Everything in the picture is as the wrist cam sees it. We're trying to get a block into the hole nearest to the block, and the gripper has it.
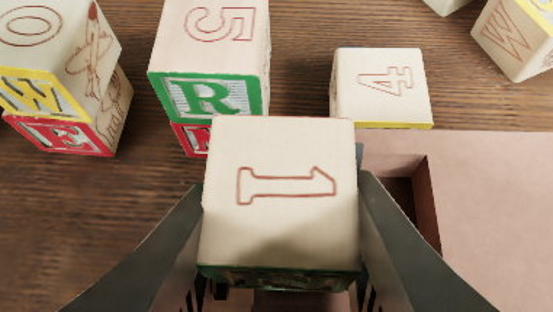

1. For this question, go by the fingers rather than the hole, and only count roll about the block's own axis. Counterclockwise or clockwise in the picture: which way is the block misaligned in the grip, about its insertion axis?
clockwise
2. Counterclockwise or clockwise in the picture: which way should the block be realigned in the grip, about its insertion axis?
counterclockwise
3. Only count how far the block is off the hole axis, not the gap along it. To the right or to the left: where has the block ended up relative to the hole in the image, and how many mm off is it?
To the left, 20.2 mm
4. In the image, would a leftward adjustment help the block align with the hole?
No
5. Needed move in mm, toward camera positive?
-10.0 mm
